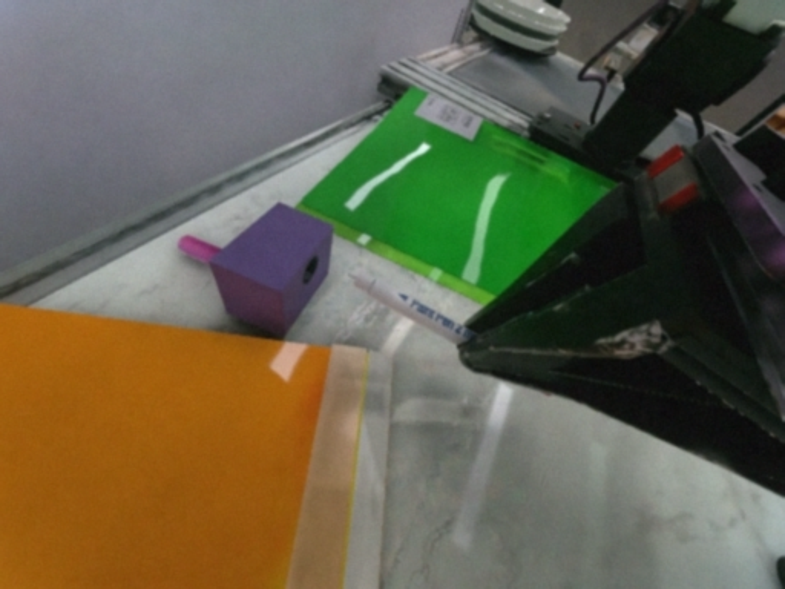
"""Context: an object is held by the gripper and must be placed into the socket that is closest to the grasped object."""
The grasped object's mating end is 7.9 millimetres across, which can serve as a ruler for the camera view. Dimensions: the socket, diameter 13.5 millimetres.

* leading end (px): [348, 272]
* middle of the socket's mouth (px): [310, 270]
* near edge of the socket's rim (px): [306, 268]
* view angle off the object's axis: 76.1°
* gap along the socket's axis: 18.8 mm
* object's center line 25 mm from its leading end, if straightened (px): [396, 293]
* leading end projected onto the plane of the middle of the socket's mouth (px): [311, 257]
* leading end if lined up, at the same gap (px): [345, 284]

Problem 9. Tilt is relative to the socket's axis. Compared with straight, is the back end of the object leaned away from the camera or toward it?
Toward the camera

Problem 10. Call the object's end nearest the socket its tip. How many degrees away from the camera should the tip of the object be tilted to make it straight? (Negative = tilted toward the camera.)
-3.7°

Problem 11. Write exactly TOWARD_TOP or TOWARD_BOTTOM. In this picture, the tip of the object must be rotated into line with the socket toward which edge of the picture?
TOWARD_BOTTOM

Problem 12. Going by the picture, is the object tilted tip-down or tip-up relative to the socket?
tip-up

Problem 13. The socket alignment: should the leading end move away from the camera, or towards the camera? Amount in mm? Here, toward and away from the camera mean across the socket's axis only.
Can't tell exactly from this view: somewhere between 3.0 mm away and 14.0 mm away. I'd look again from closer, or from another side.
